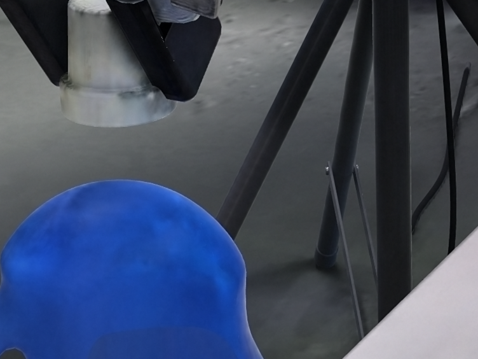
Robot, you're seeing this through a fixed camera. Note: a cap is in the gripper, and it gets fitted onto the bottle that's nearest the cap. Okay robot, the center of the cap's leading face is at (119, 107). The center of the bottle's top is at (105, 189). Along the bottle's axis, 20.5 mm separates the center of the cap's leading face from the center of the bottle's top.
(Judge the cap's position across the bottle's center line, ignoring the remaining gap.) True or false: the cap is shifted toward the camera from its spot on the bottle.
True
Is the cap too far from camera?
No
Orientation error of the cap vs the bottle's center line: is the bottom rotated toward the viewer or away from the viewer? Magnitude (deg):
Toward, 4°
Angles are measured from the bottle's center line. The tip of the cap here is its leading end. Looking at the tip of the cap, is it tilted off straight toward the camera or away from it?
Toward
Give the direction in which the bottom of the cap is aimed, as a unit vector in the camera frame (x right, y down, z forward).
[0.05, 0.93, 0.37]
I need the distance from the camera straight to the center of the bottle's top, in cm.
45.0 cm
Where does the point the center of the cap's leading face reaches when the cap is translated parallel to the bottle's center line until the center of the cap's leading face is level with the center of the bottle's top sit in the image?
(125, 192)
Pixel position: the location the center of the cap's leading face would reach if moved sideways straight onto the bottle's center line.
(98, 105)
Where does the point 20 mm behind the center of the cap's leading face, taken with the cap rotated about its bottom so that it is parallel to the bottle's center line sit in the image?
(112, 22)
